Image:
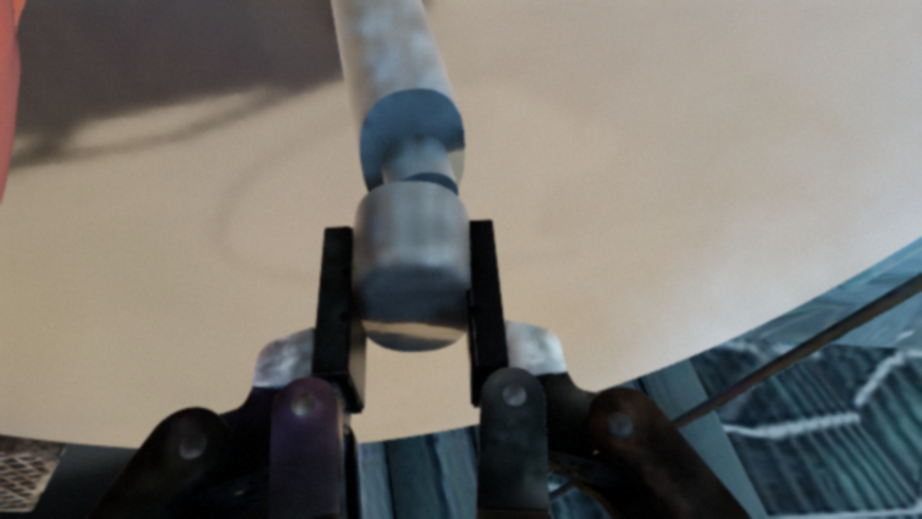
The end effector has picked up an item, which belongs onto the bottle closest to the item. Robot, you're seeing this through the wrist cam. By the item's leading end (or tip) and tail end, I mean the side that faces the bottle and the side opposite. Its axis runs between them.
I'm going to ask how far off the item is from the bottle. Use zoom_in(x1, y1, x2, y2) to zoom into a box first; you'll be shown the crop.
zoom_in(280, 150, 500, 370)
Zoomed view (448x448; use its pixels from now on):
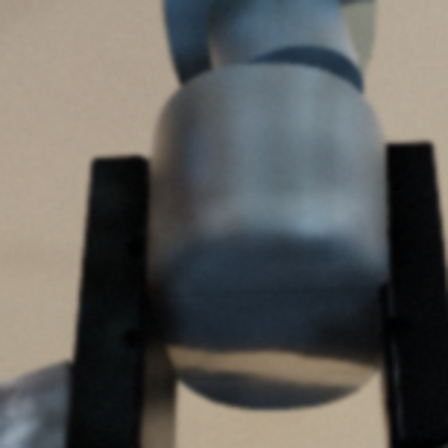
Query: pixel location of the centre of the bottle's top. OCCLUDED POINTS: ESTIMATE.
x=293, y=99
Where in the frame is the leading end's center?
x=272, y=183
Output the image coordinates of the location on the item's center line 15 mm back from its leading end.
x=273, y=291
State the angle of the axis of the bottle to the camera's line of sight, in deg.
47°
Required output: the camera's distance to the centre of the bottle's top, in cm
14.0 cm
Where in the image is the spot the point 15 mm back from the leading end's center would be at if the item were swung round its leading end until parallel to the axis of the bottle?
x=296, y=283
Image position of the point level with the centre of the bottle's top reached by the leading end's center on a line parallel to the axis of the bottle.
x=260, y=129
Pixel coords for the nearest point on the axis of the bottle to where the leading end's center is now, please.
x=307, y=154
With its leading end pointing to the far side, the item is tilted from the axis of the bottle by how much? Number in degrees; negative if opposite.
-4
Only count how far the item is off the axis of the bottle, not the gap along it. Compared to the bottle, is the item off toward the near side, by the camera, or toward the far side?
Toward the far side, 3.8 mm.
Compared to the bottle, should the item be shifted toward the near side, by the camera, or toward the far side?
Toward the near side, 3.8 mm.
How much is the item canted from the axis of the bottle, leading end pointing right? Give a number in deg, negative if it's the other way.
11
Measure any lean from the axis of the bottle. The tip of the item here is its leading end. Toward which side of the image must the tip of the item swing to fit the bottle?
Left
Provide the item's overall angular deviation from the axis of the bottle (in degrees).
12°
